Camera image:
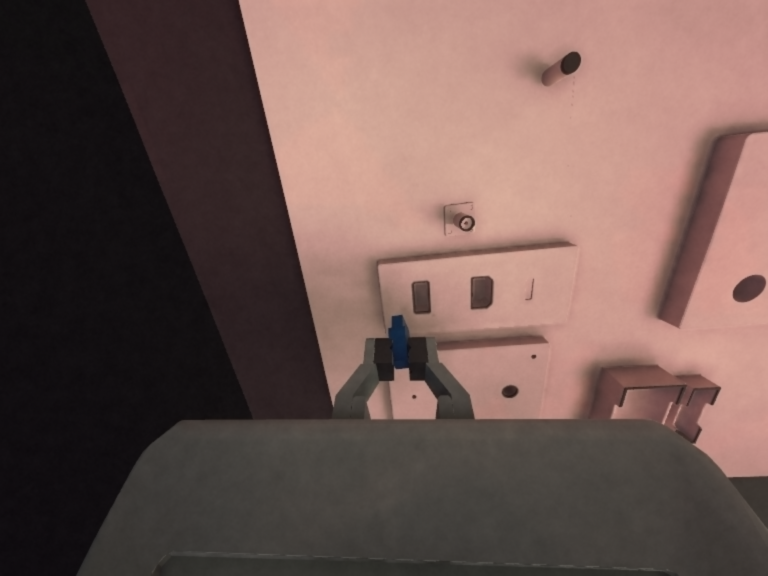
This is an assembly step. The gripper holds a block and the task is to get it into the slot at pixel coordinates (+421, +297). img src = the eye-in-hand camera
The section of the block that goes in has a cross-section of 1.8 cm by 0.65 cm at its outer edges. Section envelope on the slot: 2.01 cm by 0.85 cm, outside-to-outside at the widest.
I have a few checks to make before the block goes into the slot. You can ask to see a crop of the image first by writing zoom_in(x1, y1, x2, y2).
zoom_in(330, 270, 450, 390)
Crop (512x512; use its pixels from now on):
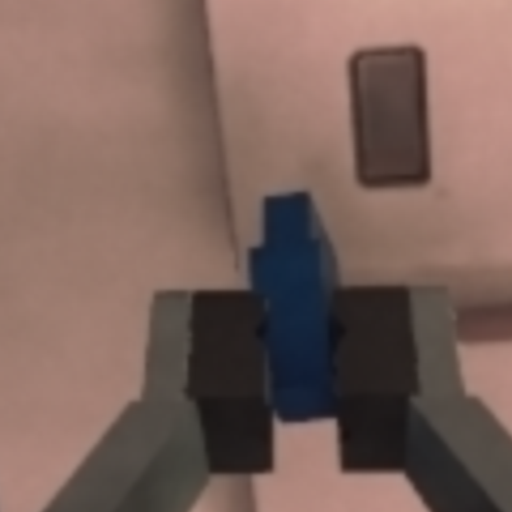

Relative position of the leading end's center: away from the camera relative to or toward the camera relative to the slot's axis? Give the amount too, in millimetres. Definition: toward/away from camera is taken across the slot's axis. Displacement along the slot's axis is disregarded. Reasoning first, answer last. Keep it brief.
Leading end at (301, 229), slot at (391, 119)
Gap along the axis ≈ 14.8 mm
Pushed straight in, it lands at (299, 179)
Its miss has a component of 48.3 px away from the camera
Scale that way ≈ 6.05 px/mm
Offset = 48.3 / 6.05 = 8.0 mm
Final answer: Away, 8.0 mm

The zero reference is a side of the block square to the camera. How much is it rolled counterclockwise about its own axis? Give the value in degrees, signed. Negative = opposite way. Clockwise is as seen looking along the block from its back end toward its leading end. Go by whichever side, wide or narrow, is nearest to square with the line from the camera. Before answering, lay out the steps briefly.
Across its leading end, its midline runs from (279, 232) to (324, 226)
Square to the camera, that would run from (278, 229) to (324, 229)
So it's rolled about 13° counterclockwise
Final answer: 13

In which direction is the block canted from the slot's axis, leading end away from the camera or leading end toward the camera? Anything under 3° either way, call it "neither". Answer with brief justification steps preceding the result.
If it were straight, the block would be seen about 30° from end-on
It's seen about 57° from end-on
Its back end leans 57 - 30 = 27° away from the camera, so its leading end points toward the camera
Final answer: Toward

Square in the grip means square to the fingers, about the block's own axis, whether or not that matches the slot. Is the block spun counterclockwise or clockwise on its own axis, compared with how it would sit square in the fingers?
Counterclockwise

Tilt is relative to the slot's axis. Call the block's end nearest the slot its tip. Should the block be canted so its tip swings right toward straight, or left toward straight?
Left

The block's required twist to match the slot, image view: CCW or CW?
CW

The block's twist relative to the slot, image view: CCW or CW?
CCW

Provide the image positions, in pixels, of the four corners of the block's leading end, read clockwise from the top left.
(262, 197), (308, 190), (338, 259), (295, 265)

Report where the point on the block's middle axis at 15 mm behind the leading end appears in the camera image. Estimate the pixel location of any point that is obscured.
(304, 326)

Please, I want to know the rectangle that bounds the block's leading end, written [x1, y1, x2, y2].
[262, 190, 338, 265]

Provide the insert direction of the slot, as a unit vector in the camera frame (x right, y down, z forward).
[0.03, -0.38, 0.92]
